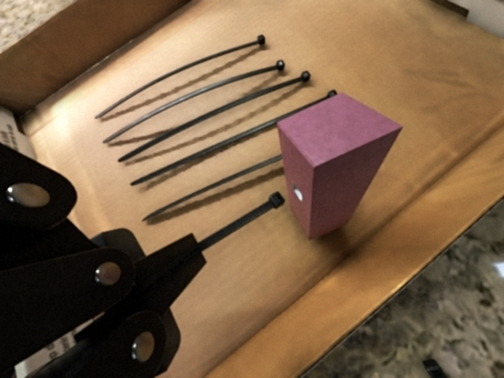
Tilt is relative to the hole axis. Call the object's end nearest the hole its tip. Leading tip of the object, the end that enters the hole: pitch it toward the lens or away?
Toward the lens

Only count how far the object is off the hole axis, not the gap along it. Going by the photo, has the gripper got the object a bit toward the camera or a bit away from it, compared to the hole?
A bit away from the camera, 7.6 mm.

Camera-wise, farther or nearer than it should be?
Farther

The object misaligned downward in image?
No

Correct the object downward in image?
Yes

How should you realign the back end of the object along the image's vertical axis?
Tilt it up

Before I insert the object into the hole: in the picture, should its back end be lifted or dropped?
Lifted

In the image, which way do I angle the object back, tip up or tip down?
Tip down
